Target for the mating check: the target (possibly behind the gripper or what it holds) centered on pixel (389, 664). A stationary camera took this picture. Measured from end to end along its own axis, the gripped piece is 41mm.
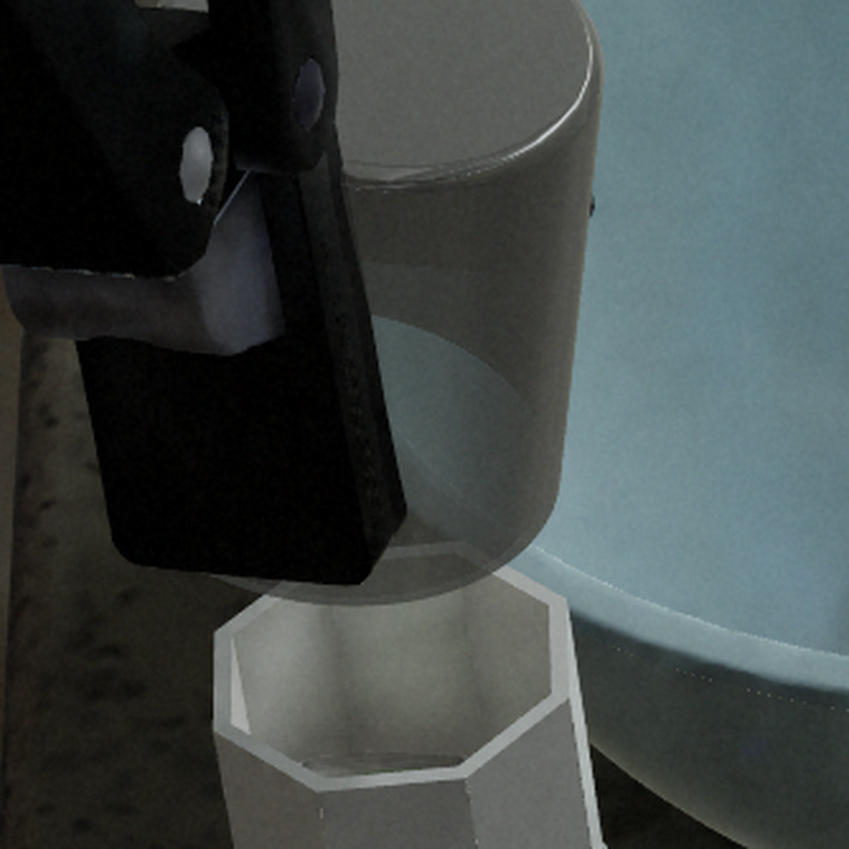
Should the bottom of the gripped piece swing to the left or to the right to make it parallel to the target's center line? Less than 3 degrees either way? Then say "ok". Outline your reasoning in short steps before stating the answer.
Bottom at [330, 450]
30 mm back along its center line: [367, 148]
If it were straight, that would be at [279, 146]
The difference has a component of 86.5 px to the right
At about 13.4 px/mm, that's 86.5 / 13.4 = 6.5 mm
Its back end leans asin(6.5 / 30) = 13° that way, so its bottom points to the left
So: Right
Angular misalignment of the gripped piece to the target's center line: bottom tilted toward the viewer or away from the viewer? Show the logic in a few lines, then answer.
If it were straight, the gripped piece would be seen about 50° from end-on
It's seen about 49° from end-on
Its back end leans 50 - 49 = 1° toward the viewer, so its bottom points away from the viewer
So: Away
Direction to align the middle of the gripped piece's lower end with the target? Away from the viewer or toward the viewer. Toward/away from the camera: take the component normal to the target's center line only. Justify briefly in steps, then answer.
Bottom at [330, 450], target at [389, 664]
Gap along the axis ≈ 20.8 mm
Pushed straight on, it lands at [363, 650]
Its miss has a component of 18.4 px away from the viewer
Scale that way ≈ 8.42 px/mm
Offset = 18.4 / 8.42 = 2.2 mm
So: Toward
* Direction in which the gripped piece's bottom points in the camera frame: [-0.13, 0.74, 0.66]
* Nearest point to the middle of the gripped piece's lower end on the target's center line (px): [356, 464]
